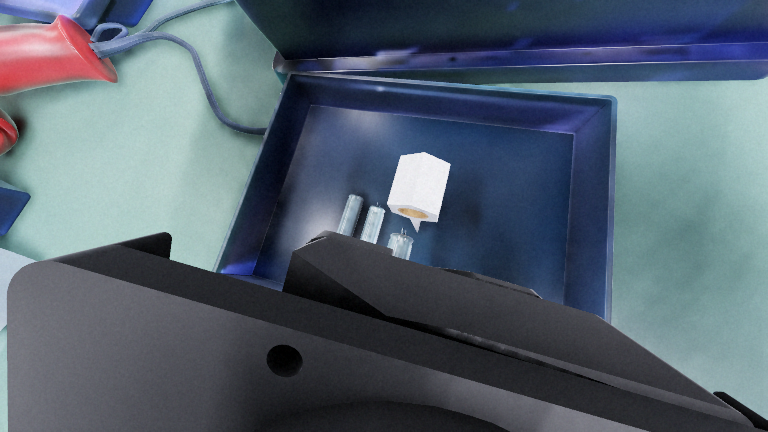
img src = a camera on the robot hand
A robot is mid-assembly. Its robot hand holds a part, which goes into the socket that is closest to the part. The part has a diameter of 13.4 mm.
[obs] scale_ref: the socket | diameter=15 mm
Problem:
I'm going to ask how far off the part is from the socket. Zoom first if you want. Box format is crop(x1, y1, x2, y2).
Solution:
crop(340, 190, 440, 290)
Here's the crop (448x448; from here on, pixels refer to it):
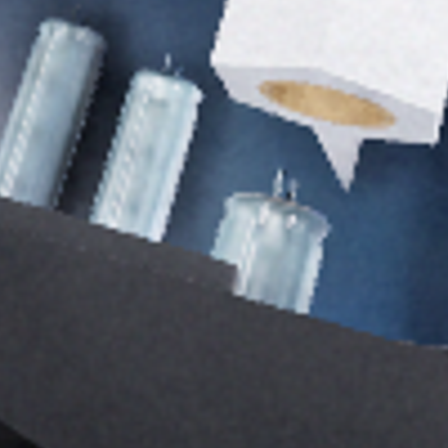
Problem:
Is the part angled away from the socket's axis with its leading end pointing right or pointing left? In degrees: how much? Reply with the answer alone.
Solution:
Right, 0.1°
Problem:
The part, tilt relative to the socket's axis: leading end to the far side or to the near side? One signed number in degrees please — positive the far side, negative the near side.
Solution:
-1.1
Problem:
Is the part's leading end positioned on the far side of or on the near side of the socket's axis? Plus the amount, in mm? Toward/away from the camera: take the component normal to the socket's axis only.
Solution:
Unclear from this view: somewhere between 4.0 mm to the near side and 7.0 mm to the far side. A closer look or another angle would help.
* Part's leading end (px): [288, 174]
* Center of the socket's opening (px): [326, 105]
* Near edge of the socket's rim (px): [330, 90]
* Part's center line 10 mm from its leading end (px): [268, 248]
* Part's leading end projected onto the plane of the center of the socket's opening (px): [306, 106]
